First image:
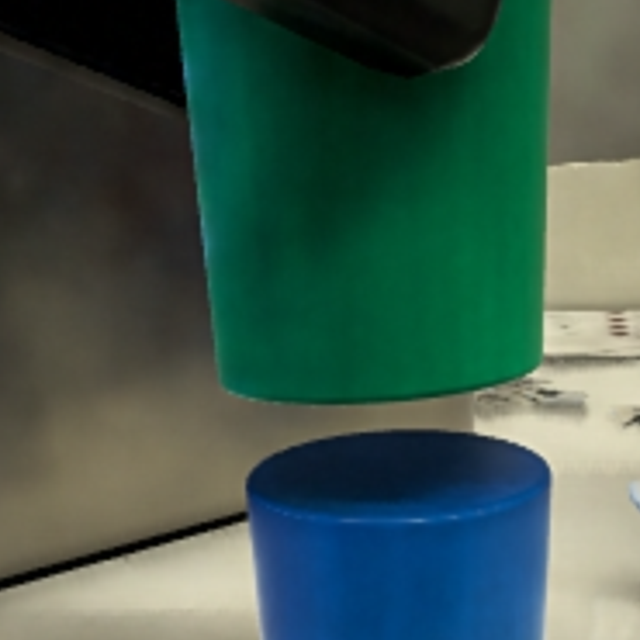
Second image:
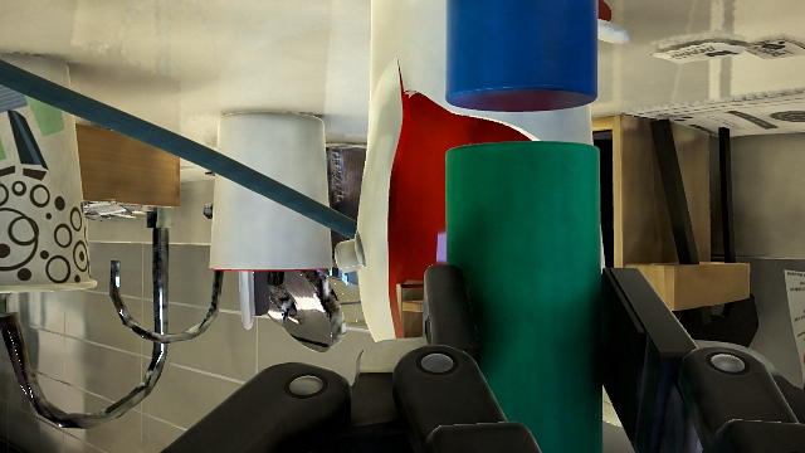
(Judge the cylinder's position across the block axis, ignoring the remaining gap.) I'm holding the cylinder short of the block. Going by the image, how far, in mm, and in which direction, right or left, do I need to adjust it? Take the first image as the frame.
1.4 mm, right

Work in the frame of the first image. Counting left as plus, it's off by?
1.4 mm

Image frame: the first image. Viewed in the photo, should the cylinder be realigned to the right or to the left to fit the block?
Right

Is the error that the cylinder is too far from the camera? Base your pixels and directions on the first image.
No
